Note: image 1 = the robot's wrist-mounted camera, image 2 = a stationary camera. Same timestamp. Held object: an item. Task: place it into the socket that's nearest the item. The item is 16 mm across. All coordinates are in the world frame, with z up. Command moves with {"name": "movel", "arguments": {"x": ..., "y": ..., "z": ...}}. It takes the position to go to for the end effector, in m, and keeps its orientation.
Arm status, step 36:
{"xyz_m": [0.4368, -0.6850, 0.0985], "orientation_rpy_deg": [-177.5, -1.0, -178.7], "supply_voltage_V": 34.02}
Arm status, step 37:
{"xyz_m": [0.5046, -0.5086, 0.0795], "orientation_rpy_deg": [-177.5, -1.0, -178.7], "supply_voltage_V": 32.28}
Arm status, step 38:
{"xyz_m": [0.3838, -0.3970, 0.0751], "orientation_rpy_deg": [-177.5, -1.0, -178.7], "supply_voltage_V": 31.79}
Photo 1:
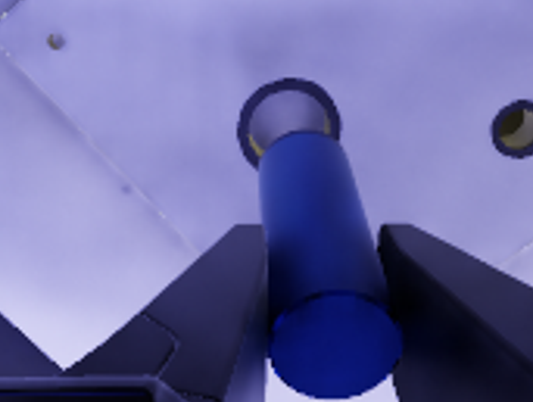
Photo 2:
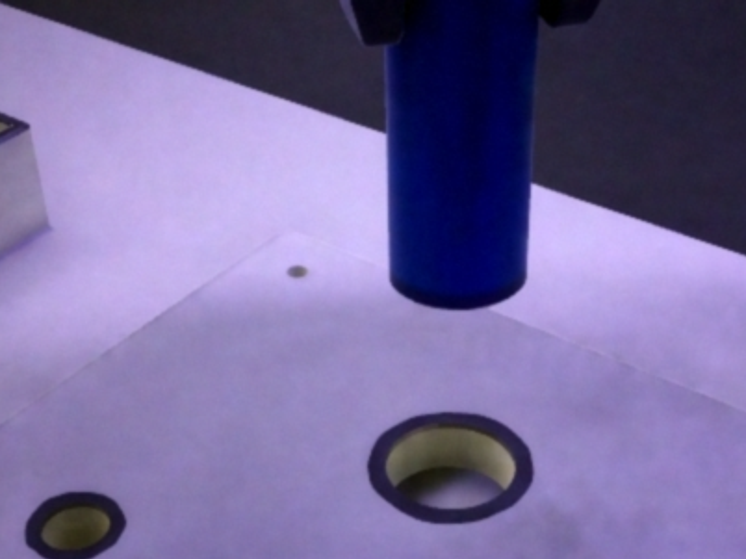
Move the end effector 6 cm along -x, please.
{"name": "movel", "arguments": {"x": 0.3238, "y": -0.3970, "z": 0.0751}}

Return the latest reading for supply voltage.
31.79 V
